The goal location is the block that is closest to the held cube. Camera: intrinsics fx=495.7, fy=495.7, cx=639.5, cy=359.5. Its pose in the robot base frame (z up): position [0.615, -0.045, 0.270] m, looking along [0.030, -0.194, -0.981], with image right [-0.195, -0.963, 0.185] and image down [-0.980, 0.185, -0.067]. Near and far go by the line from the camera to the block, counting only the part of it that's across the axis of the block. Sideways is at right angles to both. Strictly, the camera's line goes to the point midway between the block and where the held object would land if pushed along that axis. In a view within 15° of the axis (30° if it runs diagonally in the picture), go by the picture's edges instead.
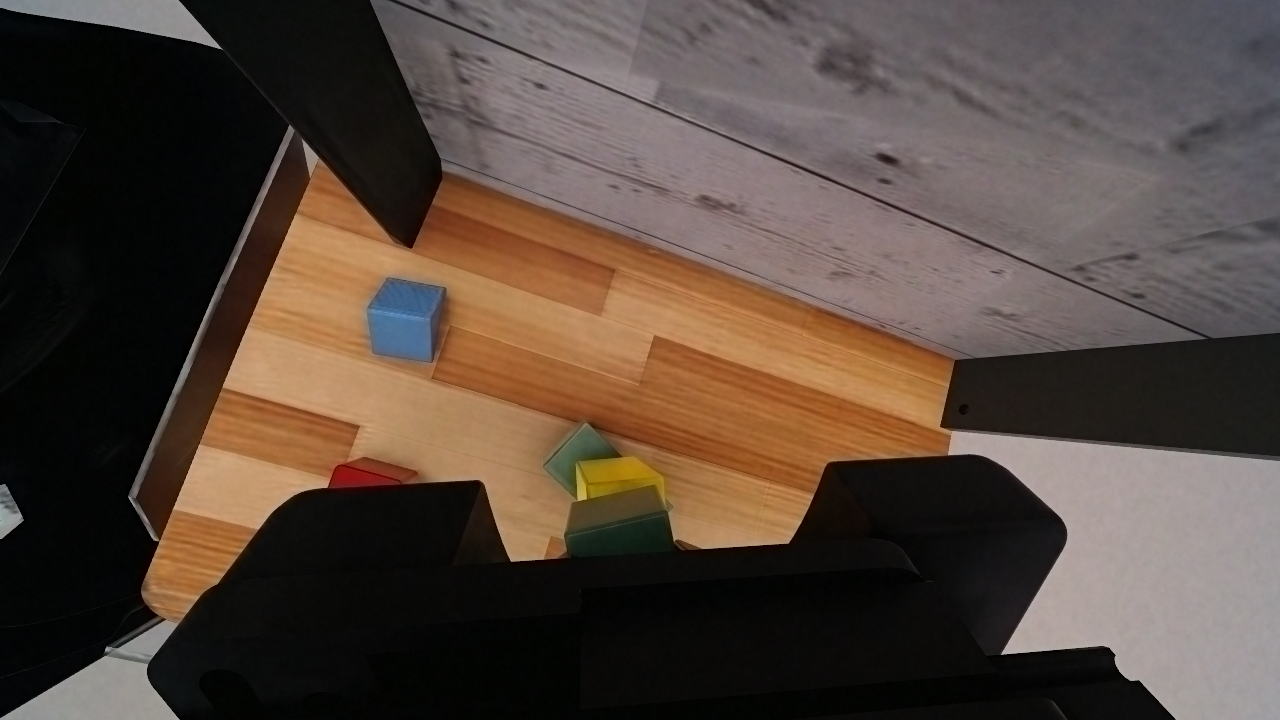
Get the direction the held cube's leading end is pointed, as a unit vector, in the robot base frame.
[0.06, -0.12, -0.99]
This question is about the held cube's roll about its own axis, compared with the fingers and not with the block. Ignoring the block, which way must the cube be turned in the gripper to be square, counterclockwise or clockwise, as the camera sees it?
It must be turned clockwise in the gripper.
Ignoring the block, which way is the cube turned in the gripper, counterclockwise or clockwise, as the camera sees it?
It's turned counterclockwise in the gripper.
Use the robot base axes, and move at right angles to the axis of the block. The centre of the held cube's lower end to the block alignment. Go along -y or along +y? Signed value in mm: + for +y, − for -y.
-4.4
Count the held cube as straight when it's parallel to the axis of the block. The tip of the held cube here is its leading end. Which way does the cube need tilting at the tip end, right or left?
Left
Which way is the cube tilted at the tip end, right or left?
Right
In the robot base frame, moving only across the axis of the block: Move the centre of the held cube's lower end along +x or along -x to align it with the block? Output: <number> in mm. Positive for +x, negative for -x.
0.7
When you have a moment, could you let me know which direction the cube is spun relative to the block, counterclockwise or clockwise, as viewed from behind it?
Counterclockwise
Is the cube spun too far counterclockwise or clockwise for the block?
Counterclockwise
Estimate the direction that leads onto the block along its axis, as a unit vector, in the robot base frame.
[0.00, 0.00, -1.00]
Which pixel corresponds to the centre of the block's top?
(628, 520)
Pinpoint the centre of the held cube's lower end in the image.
(621, 535)
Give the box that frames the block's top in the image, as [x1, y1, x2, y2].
[586, 476, 669, 566]
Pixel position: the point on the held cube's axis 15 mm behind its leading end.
(624, 553)
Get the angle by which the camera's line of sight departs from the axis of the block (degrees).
17 degrees
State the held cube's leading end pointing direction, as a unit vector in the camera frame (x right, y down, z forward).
[-0.08, -0.01, 1.00]
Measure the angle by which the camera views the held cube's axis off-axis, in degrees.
20 degrees
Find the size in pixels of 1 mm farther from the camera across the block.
2.8
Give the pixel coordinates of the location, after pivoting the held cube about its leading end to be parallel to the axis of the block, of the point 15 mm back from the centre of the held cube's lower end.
(629, 548)
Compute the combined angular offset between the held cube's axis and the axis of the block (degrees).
8 degrees
